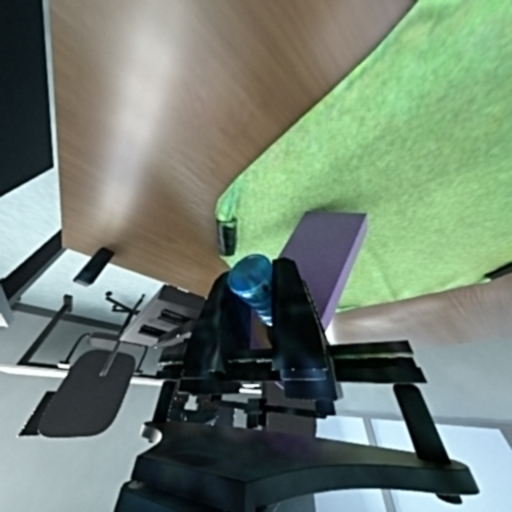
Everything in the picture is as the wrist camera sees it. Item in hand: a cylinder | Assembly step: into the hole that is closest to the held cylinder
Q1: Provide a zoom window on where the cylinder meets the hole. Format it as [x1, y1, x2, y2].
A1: [210, 250, 340, 380]
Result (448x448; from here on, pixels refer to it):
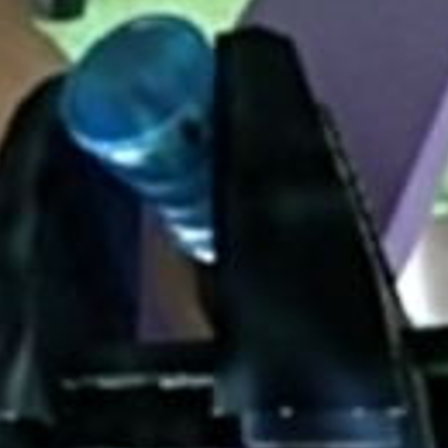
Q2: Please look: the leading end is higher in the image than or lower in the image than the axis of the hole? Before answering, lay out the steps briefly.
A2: Leading end at (224, 194), hole at (238, 252)
Gap along the axis ≈ 10.4 mm
Pushed straight in, it lands at (244, 217)
Its miss has a component of 33.8 px toward the top of the picture
Scale that way ≈ 5.51 px/mm
Offset = 33.8 / 5.51 = 6.1 mm
Answer: higher
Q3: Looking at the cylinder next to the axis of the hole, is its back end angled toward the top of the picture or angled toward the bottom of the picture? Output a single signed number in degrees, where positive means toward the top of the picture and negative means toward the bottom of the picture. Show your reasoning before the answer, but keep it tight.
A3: Leading end at (224, 194)
30 mm back along its center line: (148, 94)
If it were straight, that would be at (147, 107)
The difference has a component of 12.7 px toward the top of the picture
At about 6.08 px/mm, that's 12.7 / 6.08 = 2.1 mm
Its back end leans asin(2.1 / 30) = 4° that way, so its leading end points toward the bottom of the picture
Answer: 4
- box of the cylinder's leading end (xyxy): [165, 137, 288, 259]
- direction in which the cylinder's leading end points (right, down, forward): [0.42, 0.65, 0.63]
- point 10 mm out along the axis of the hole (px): (217, 232)
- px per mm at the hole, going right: 5.4
